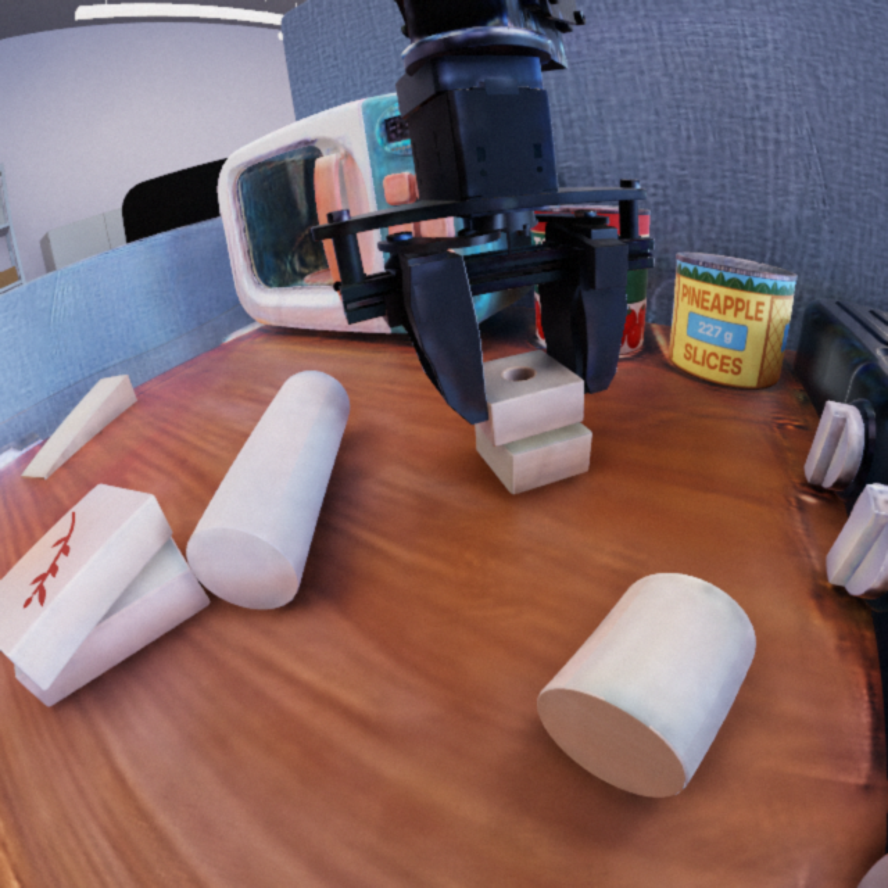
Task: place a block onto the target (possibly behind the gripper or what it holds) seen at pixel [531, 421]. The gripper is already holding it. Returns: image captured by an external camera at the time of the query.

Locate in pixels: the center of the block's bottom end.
(520, 413)
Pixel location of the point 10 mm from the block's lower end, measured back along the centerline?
(519, 386)
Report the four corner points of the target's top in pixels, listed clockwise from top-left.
(472, 412), (547, 394), (594, 431), (511, 455)
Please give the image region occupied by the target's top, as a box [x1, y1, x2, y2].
[472, 394, 594, 455]
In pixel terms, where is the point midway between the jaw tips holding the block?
(516, 396)
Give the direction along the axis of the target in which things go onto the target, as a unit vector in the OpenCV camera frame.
[0.09, 0.85, 0.52]
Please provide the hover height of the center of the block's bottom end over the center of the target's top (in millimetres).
2.2 mm
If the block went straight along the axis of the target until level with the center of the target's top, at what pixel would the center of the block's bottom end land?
(521, 418)
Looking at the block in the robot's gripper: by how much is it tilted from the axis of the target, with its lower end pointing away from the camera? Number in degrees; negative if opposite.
2
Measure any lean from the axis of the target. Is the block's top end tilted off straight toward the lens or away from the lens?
Toward the lens, 2 degrees.
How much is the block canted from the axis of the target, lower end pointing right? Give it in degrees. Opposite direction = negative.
3
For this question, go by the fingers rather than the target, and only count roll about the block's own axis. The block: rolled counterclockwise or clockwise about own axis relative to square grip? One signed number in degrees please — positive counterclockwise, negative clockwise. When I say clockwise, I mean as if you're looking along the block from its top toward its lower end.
-1
